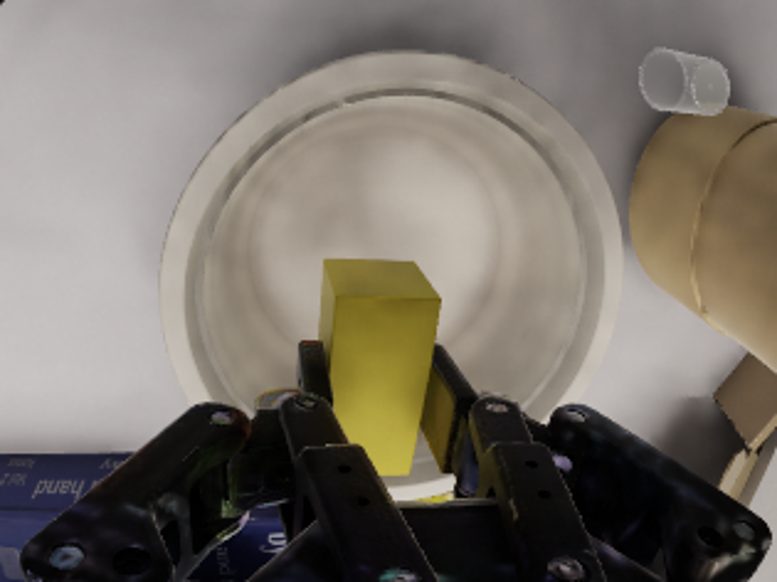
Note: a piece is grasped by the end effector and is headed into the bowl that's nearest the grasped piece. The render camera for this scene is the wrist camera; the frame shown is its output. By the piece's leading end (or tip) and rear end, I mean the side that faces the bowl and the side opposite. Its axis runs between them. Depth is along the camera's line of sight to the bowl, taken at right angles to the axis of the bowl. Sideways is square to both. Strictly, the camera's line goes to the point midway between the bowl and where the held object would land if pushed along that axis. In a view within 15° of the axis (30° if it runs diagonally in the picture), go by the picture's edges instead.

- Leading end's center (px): (361, 345)
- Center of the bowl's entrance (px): (408, 311)
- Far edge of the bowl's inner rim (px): (464, 467)
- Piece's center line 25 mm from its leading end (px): (374, 387)
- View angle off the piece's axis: 29.3°
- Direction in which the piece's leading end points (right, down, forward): [0.02, -0.44, 0.90]
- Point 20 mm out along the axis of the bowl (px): (423, 340)
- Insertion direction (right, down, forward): [0.03, -0.44, 0.90]
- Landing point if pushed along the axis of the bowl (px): (360, 344)
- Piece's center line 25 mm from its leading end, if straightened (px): (373, 387)
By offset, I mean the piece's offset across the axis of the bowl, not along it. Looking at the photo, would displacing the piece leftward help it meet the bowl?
No
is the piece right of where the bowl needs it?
no
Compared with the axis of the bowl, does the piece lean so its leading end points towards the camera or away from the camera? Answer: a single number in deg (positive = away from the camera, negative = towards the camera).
-0.5
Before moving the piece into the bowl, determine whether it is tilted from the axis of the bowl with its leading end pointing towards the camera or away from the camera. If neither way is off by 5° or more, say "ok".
ok
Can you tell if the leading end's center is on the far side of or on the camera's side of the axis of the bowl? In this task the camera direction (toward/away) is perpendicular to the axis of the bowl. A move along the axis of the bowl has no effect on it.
Far side
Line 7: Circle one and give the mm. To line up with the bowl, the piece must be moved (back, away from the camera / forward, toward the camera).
Forward, toward the camera, 4.5 mm
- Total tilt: 0.8°
